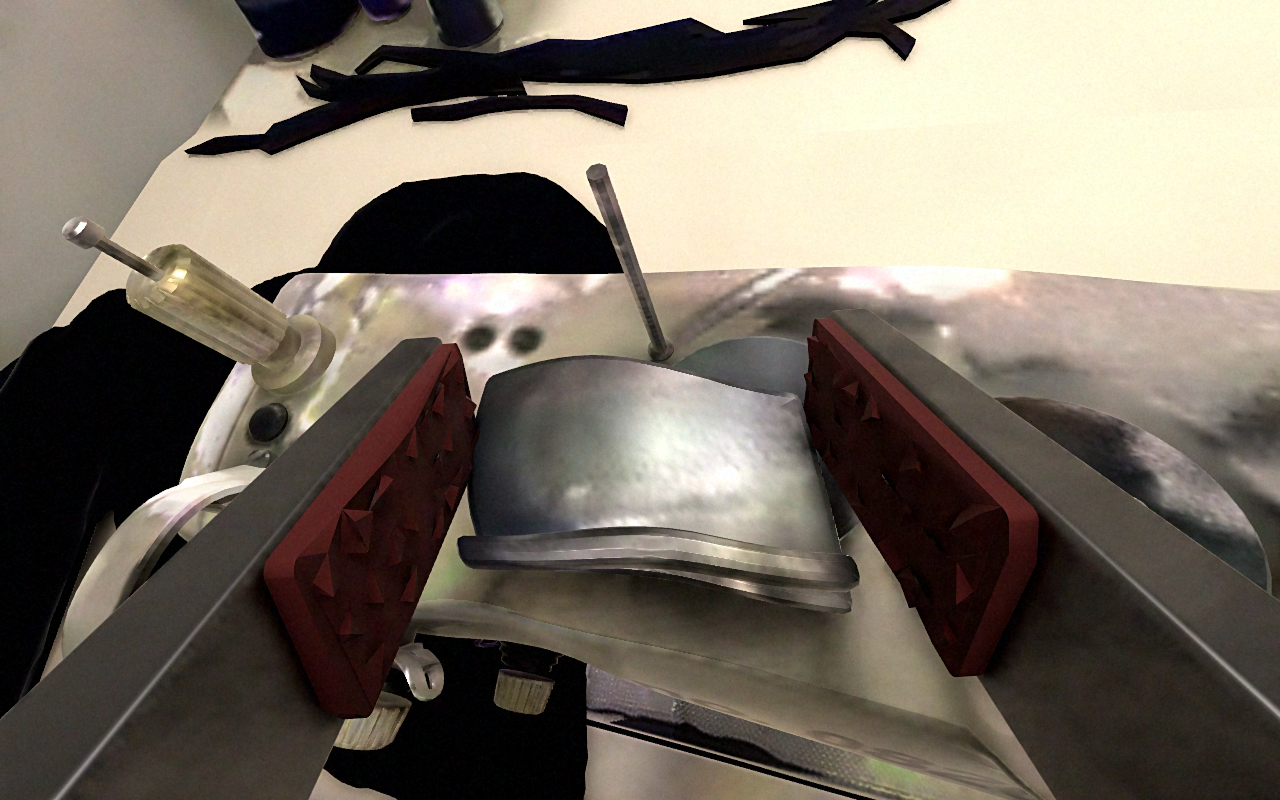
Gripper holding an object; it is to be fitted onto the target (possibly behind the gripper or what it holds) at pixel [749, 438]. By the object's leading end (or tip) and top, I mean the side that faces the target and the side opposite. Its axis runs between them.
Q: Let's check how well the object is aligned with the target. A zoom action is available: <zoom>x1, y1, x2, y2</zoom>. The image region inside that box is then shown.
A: <zoom>370, 150, 1020, 800</zoom>
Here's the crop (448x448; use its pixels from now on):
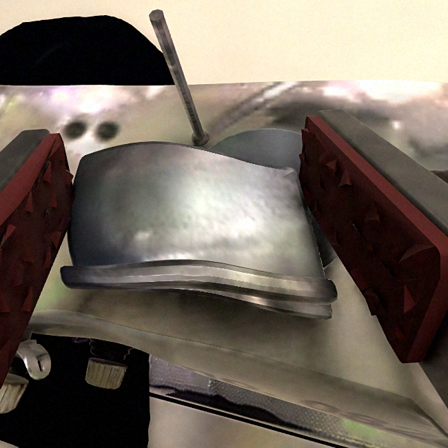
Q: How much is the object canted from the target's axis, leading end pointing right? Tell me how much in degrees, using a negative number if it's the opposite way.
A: -12
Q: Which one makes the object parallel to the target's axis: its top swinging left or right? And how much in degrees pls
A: 12° left
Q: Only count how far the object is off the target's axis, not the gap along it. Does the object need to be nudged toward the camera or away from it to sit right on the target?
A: Away from it
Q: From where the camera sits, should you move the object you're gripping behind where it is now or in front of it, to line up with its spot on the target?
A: Behind
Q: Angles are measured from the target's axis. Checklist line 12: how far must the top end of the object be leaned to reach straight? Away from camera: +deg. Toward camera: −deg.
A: -2°
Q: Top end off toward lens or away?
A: away
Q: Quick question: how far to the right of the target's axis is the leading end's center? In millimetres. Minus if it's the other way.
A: -14.9
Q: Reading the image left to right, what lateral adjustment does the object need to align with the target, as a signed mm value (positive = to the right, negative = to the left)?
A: +14.9 mm
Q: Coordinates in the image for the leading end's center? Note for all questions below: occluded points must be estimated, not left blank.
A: (193, 217)
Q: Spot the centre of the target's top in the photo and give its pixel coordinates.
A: (261, 199)
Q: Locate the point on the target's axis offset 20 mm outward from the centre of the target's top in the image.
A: (256, 163)
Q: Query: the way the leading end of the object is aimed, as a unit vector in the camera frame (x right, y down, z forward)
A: [0.03, 0.49, 0.87]
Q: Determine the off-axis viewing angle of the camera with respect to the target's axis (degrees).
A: 19
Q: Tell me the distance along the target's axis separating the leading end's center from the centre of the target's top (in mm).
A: 14.4
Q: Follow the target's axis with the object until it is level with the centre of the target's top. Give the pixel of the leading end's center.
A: (206, 234)
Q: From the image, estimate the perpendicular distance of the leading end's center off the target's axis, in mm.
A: 15.3
